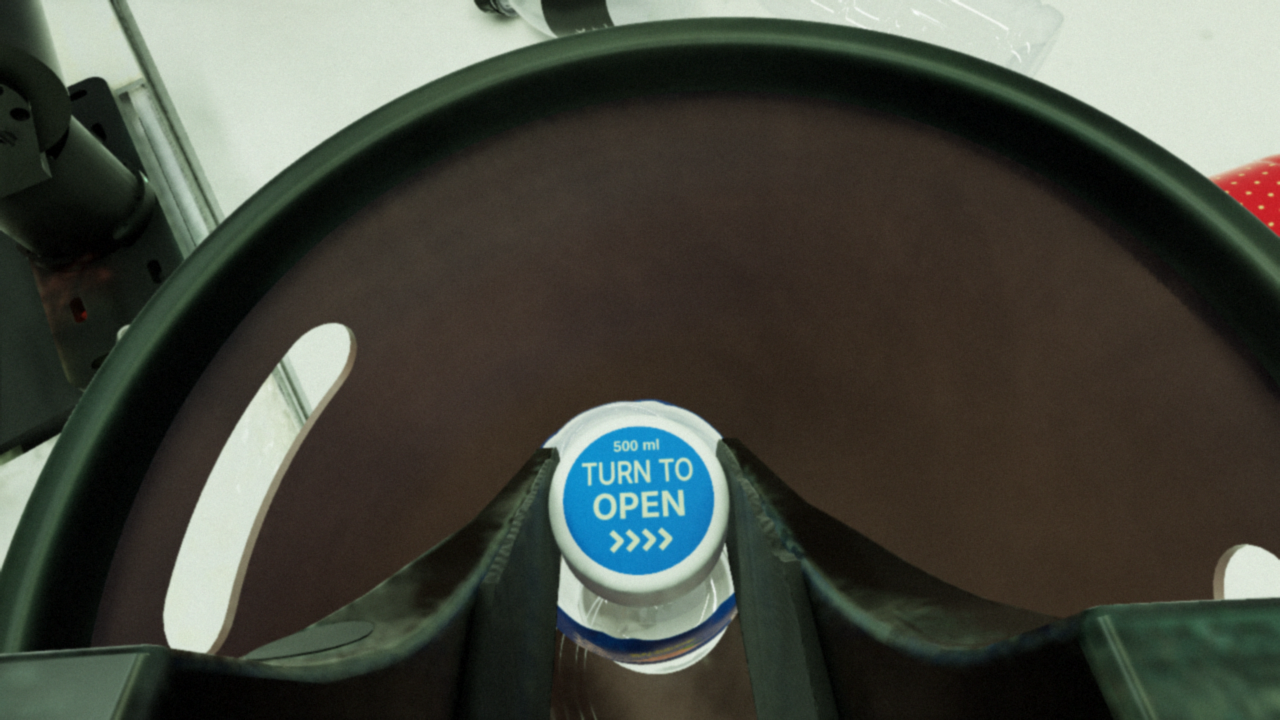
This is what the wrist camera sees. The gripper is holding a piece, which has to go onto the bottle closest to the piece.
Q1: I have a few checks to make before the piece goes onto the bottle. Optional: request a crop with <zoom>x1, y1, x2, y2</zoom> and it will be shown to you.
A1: <zoom>380, 250, 850, 720</zoom>
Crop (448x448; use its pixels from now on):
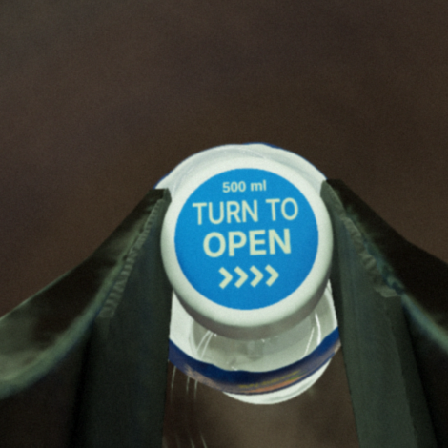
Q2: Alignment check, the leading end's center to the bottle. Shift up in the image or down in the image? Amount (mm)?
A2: 10.8 mm up
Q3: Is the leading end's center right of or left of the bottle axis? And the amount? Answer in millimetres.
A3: 3.6 mm right
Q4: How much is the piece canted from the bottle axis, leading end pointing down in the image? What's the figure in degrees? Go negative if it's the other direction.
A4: 0.5
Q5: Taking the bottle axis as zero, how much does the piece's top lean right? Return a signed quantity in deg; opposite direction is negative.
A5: 1.2
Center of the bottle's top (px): (231, 203)
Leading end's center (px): (249, 256)
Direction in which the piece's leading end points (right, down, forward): [0.04, 0.42, 0.91]
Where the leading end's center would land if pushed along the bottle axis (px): (249, 257)
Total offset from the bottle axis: 11.4 mm
